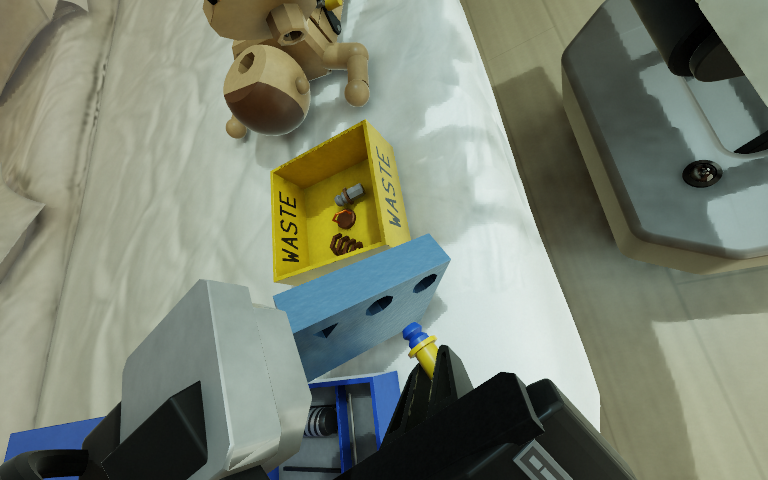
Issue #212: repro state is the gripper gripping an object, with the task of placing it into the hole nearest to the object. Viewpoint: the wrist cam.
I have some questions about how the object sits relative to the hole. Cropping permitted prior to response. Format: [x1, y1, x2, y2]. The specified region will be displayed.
[340, 260, 470, 390]
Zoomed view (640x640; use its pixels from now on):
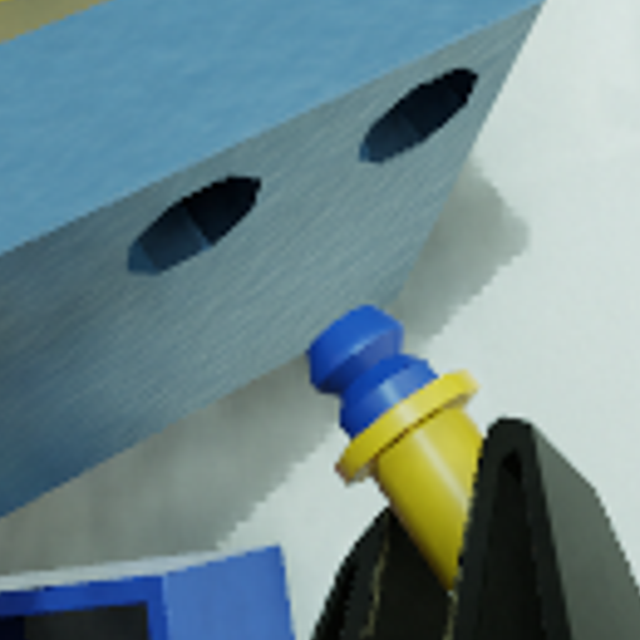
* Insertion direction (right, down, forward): [-0.52, -0.70, 0.50]
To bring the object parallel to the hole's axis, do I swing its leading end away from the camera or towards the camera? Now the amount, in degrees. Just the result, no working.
Away, 3 deg
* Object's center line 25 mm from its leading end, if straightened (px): [456, 503]
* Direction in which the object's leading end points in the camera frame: [-0.54, -0.71, 0.45]
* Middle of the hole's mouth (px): [194, 225]
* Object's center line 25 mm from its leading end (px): [459, 502]
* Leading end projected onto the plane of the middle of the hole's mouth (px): [252, 199]
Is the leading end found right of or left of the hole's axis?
Right
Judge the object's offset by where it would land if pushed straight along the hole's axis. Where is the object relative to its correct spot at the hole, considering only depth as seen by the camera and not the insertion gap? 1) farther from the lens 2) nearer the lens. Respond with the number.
1
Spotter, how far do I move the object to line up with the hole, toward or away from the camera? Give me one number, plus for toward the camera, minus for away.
+4 mm
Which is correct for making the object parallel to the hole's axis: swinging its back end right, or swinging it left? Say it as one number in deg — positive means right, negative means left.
-1
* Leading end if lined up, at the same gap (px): [279, 359]
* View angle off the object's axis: 78 deg
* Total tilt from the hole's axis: 3 deg
